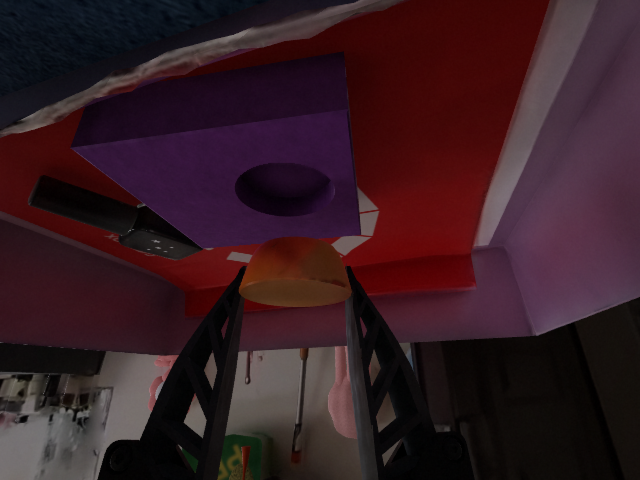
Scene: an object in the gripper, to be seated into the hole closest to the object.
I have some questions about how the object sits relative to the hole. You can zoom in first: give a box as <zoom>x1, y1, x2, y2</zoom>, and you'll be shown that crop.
<zoom>170, 130, 390, 350</zoom>
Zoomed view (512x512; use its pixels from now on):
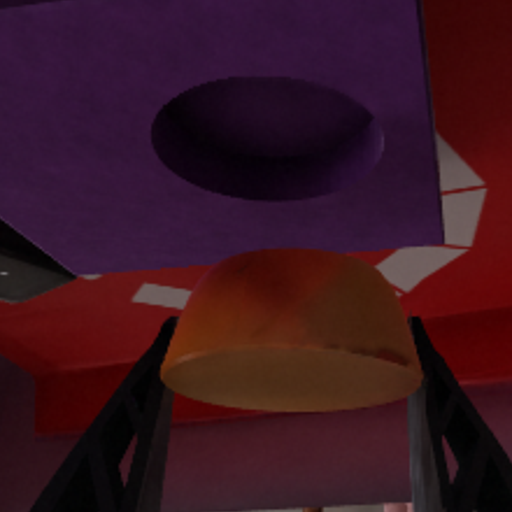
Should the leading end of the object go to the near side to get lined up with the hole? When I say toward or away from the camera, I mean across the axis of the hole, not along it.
yes
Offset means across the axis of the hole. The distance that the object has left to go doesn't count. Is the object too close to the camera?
No.
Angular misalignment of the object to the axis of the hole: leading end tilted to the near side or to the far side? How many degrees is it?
near side, 0.3°
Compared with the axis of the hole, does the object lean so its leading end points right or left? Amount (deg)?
right, 1.1°
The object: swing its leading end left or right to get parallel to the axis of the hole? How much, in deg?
left, 1.1°
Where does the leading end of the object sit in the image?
[296, 284]
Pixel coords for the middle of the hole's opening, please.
[269, 147]
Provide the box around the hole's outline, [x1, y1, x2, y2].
[151, 75, 383, 201]
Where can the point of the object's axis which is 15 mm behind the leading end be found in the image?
[293, 375]
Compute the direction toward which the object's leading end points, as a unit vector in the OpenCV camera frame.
[0.00, -0.92, 0.40]
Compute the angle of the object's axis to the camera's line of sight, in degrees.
68.7°
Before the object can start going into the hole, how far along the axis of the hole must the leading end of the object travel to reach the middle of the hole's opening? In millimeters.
23 mm
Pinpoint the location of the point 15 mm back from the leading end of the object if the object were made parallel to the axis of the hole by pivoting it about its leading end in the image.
[295, 374]
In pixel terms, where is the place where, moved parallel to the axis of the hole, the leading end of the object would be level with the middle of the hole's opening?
[296, 160]
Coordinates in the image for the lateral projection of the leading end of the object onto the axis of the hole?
[265, 274]
